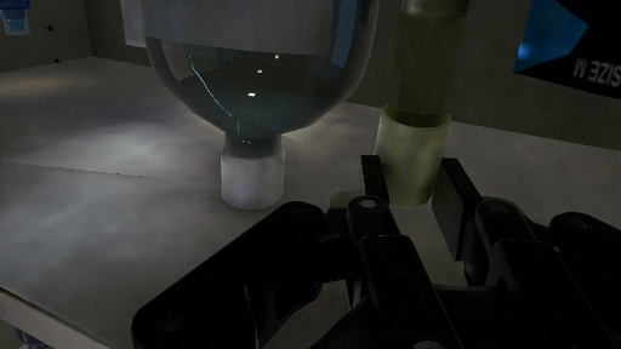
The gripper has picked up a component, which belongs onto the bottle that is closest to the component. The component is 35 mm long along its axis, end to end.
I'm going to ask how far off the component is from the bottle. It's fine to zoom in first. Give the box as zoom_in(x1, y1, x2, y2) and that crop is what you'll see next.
zoom_in(320, 40, 500, 220)
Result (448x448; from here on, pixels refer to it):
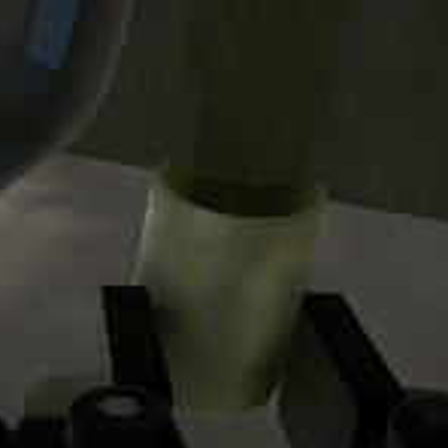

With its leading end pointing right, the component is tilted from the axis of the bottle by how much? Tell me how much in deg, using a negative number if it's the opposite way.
2

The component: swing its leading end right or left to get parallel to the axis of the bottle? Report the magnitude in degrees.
left, 2°

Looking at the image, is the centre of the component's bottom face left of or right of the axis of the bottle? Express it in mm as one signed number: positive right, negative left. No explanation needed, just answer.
0

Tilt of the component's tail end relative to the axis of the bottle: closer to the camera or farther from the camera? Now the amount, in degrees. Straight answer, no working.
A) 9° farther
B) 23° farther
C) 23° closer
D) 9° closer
A

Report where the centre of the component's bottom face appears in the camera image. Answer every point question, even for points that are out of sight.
(241, 181)

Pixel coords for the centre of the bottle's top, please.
(243, 163)

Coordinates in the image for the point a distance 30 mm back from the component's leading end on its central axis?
(208, 351)

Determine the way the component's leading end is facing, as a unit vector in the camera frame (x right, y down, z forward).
[0.04, -0.82, -0.57]

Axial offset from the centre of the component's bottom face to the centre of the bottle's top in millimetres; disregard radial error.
3 mm

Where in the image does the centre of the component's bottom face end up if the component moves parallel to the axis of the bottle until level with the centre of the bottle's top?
(243, 163)
